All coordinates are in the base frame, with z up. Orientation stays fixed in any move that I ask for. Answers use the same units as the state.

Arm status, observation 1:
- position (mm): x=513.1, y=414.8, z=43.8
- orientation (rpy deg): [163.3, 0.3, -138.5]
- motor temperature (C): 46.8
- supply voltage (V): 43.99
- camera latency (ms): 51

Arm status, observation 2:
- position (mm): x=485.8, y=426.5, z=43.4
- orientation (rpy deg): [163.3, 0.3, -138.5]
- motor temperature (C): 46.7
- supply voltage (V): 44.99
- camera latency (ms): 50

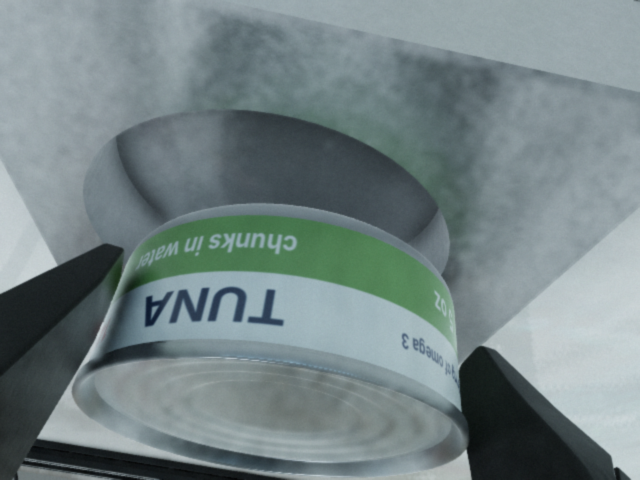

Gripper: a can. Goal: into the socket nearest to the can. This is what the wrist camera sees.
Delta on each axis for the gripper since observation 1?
x=-27.3, y=11.7, z=-0.4
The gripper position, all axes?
x=485.8, y=426.5, z=43.4
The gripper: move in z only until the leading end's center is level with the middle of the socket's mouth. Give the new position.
x=485.8, y=426.5, z=39.8
